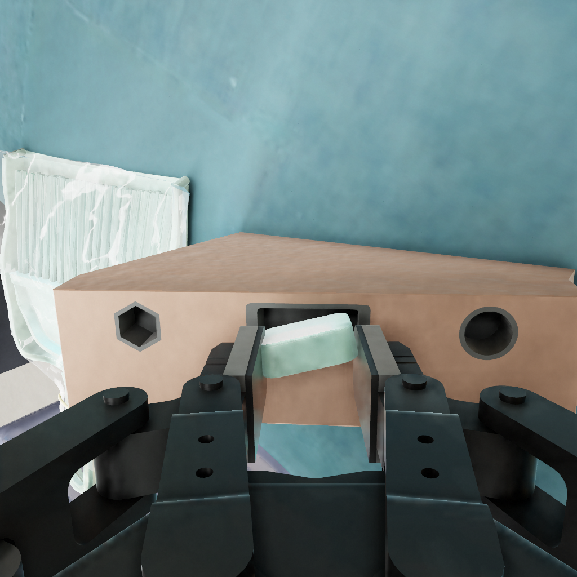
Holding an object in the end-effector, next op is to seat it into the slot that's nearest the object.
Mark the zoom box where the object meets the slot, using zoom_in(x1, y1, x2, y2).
zoom_in(200, 260, 400, 460)
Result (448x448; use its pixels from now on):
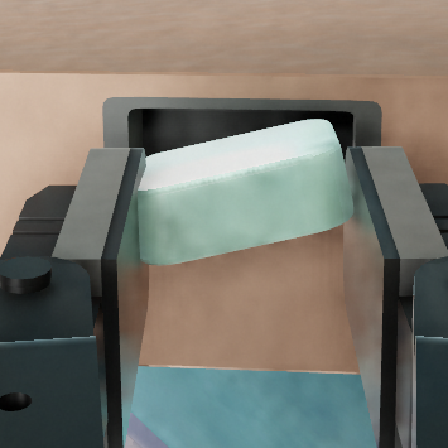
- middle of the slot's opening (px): (240, 157)
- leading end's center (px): (238, 171)
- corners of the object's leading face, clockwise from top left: (136, 157), (324, 115), (340, 184), (153, 226)
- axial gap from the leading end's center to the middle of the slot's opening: 0.4 cm
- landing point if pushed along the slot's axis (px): (240, 161)
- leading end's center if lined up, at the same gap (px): (239, 167)
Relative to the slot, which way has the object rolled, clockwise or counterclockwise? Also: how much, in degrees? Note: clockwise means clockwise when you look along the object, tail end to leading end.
counterclockwise, 13 degrees
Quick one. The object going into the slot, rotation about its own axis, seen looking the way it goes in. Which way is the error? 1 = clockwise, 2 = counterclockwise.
2
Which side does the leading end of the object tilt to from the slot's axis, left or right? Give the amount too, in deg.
left, 2 degrees
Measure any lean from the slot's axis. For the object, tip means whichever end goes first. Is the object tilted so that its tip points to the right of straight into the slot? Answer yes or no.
no
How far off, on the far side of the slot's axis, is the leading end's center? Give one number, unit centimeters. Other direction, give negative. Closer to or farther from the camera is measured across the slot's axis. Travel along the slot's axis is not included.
0.1
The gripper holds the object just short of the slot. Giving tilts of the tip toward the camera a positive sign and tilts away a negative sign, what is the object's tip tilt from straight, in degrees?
-10°
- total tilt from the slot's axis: 10 degrees
